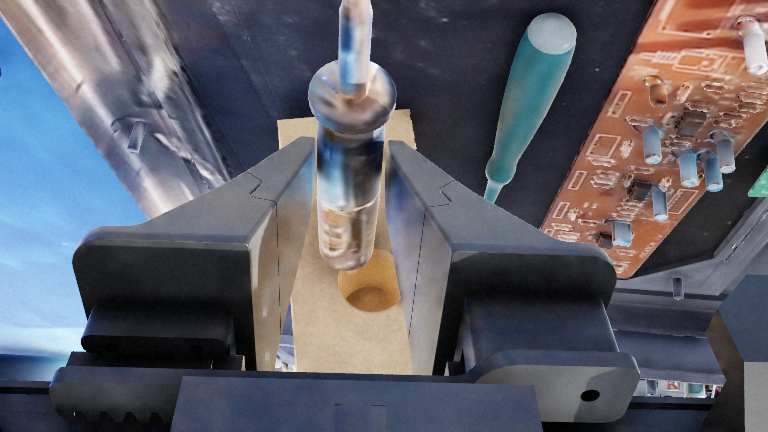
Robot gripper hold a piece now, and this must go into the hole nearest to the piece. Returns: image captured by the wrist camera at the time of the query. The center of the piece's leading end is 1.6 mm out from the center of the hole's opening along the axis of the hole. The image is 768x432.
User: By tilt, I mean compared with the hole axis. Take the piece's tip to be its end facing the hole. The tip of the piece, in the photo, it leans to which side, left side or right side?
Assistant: left
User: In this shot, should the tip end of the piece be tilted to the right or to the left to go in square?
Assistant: It should be tilted to the right.
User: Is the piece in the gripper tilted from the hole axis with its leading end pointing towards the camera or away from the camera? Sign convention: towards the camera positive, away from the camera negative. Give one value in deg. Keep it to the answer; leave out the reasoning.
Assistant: 0.5
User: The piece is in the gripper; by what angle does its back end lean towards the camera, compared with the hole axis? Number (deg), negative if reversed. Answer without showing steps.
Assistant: -0.5
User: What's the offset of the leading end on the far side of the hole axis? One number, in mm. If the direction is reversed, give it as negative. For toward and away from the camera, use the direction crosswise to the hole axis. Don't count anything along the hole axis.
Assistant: 10
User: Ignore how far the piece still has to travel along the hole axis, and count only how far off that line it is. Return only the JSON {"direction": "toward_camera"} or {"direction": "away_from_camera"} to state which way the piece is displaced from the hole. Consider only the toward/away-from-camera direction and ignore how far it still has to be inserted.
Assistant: {"direction": "away_from_camera"}
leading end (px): (346, 248)
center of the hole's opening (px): (372, 279)
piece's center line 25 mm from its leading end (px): (347, 210)
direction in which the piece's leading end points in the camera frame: [-0.06, 0.47, 0.88]
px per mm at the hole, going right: 3.2
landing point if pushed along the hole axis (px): (346, 250)
